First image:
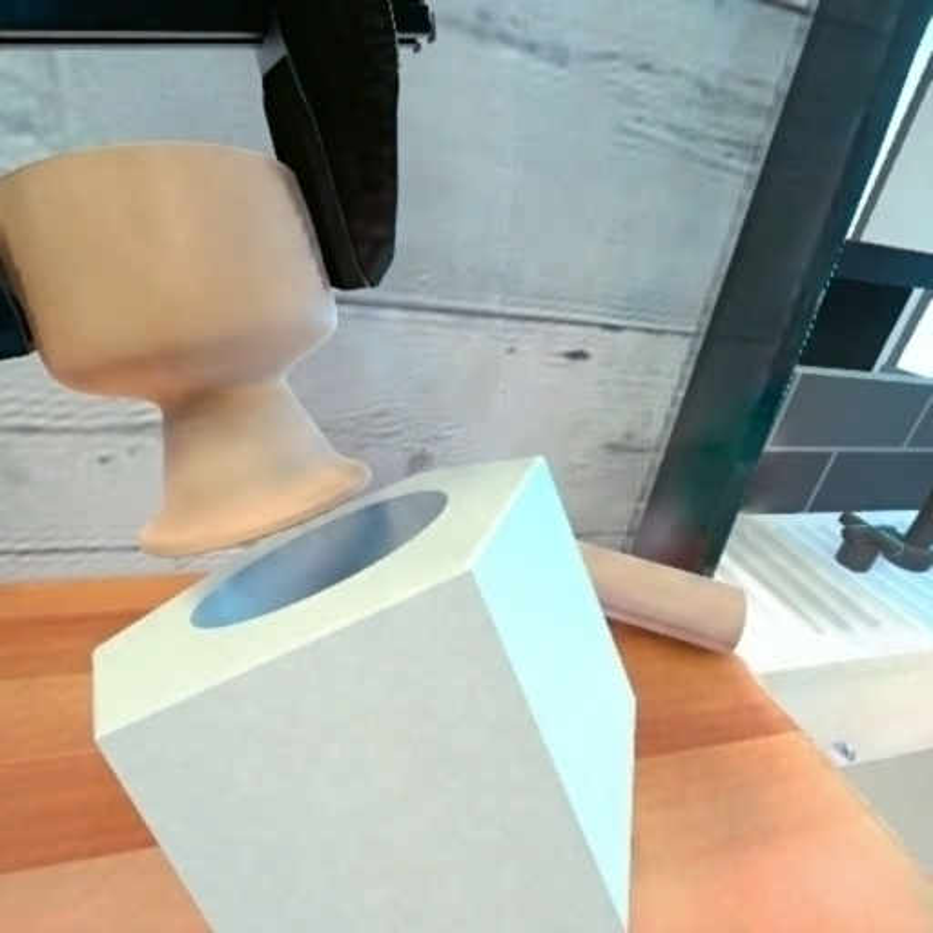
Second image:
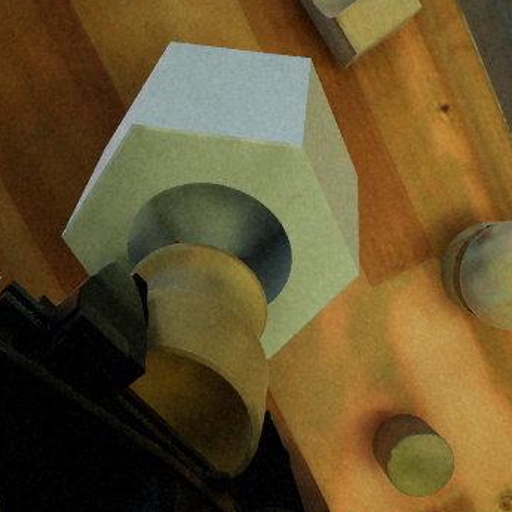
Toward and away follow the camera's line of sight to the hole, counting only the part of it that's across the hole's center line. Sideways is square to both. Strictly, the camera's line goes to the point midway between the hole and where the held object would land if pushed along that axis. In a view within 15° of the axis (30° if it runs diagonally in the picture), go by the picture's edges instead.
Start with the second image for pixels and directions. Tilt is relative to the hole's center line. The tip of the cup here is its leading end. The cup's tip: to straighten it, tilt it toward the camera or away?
Toward, by 9.6°.
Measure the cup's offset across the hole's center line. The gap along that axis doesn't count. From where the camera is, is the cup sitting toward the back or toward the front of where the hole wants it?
back
